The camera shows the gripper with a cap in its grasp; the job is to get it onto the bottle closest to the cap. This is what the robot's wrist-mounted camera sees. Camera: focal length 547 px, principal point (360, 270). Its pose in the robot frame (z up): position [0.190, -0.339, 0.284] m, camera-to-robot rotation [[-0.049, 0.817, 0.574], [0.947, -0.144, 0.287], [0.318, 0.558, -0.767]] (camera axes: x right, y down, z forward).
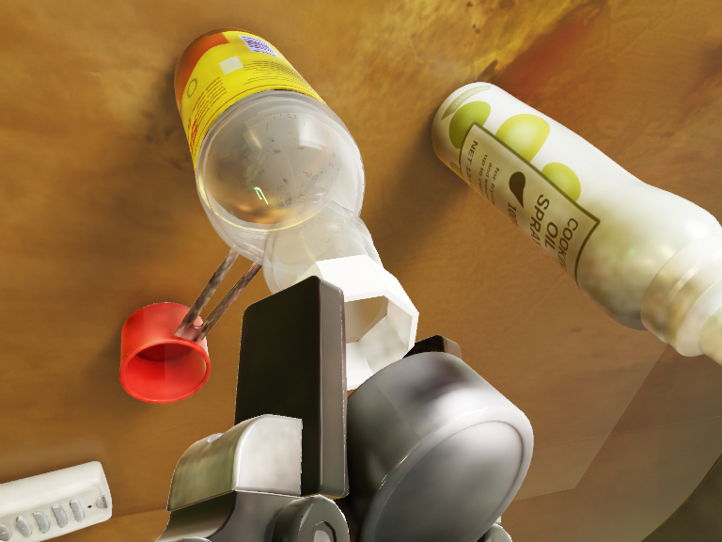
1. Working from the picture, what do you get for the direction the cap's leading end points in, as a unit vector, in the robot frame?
[0.11, -0.18, -0.98]
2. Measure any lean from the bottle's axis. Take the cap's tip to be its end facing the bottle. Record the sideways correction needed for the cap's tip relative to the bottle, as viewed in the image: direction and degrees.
Right, 12°
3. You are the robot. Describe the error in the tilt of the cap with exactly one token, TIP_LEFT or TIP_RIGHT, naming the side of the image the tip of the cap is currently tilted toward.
TIP_LEFT
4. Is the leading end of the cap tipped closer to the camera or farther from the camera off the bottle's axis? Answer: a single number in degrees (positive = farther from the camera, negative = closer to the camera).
2
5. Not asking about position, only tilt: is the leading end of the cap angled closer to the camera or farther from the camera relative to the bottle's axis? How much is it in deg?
farther, 2°
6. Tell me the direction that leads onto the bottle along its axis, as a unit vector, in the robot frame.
[0.00, 0.00, -1.00]
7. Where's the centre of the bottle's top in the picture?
(356, 344)
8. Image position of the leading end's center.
(397, 430)
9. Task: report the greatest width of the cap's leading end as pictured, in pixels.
193 px
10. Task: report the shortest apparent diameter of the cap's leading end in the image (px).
113 px
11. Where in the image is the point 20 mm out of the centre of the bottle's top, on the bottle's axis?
(389, 413)
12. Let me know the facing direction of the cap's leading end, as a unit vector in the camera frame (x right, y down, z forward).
[-0.49, -0.43, 0.76]
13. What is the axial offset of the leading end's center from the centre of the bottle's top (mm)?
24 mm
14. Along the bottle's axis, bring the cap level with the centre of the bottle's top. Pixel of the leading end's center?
(356, 344)
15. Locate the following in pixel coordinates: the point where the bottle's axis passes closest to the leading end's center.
(397, 431)
